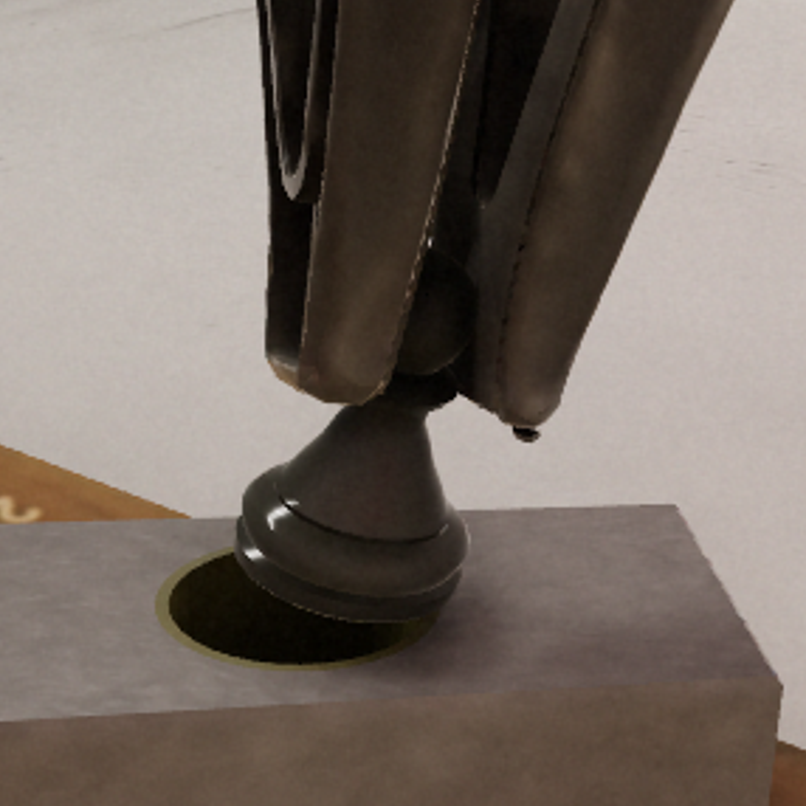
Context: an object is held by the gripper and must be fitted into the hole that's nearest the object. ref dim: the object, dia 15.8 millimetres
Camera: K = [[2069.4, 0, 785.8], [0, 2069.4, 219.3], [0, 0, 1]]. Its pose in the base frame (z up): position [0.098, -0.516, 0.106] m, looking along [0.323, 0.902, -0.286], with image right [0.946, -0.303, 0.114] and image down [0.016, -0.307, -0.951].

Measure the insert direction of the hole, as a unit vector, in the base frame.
[0.00, 0.00, -1.00]

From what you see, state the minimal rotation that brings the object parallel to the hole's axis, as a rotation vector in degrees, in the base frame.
[-3, -10, 0]

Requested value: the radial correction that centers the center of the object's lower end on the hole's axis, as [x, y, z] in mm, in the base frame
[-2.9, 0.7, 0.0]

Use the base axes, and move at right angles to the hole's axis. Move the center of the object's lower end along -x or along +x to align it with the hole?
-x

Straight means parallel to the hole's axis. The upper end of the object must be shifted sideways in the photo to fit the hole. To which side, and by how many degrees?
Left, 10°

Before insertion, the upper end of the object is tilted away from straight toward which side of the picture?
Right

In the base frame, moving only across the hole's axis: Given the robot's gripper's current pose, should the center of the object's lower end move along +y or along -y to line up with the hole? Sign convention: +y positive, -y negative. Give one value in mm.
0.7

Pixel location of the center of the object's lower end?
[345, 565]

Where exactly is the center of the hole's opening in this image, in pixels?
[300, 601]

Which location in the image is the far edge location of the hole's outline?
[304, 544]

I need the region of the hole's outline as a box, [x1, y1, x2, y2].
[169, 544, 427, 664]

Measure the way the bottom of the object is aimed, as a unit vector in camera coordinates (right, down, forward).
[-0.29, 0.92, 0.27]

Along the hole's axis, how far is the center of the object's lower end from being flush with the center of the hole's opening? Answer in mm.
3.0 mm

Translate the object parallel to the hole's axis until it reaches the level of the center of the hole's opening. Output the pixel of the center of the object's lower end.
[343, 603]

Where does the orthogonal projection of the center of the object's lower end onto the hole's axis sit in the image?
[302, 562]

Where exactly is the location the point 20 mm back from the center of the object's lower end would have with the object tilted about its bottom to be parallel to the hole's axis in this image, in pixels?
[361, 295]

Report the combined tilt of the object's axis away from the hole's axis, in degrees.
10 degrees
